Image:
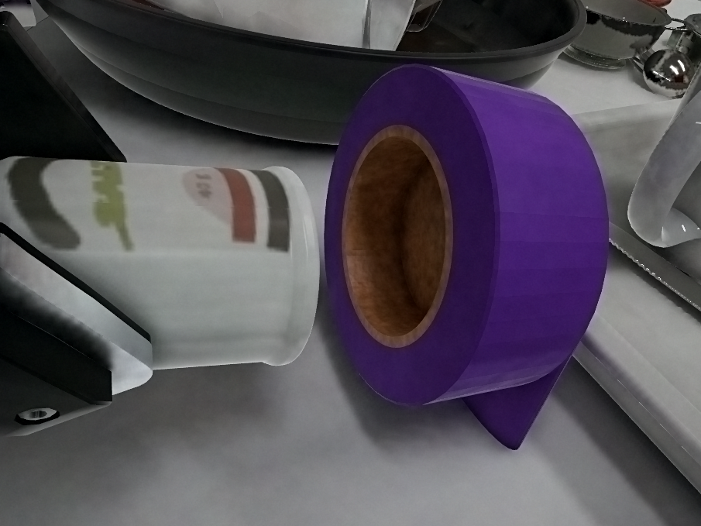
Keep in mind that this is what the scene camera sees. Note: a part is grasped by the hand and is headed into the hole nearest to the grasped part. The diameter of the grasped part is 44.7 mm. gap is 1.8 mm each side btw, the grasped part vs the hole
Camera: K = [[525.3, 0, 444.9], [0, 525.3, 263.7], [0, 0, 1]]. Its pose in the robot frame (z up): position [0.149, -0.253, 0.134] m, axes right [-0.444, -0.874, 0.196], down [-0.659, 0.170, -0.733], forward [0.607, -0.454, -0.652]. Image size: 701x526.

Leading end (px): (282, 265)
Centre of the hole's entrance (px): (387, 237)
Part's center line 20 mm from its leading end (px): (186, 266)
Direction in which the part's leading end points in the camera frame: [0.80, -0.01, 0.60]
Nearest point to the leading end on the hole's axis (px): (293, 235)
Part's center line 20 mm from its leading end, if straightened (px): (186, 267)
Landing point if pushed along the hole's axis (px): (373, 264)

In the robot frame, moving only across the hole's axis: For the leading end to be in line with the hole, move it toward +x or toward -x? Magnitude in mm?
-x, 1 mm

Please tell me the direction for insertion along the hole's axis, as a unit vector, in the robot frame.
[0.00, -0.98, -0.21]

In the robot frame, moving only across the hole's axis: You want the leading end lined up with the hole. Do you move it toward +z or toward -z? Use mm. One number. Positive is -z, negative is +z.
-10

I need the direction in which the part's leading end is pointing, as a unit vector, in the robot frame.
[0.01, -0.97, -0.23]

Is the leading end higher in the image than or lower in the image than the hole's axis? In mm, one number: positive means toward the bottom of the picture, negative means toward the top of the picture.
7

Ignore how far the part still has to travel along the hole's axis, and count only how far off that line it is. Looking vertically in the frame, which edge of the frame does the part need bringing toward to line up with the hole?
The top edge

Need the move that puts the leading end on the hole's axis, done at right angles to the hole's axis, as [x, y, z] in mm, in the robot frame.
[-1.3, -2.1, 9.8]

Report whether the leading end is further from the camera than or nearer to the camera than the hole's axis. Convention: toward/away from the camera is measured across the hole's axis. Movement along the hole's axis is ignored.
Further

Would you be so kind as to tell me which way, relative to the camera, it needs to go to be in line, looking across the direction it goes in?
Toward the camera

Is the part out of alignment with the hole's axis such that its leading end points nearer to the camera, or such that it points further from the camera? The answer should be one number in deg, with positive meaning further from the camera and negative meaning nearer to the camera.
1
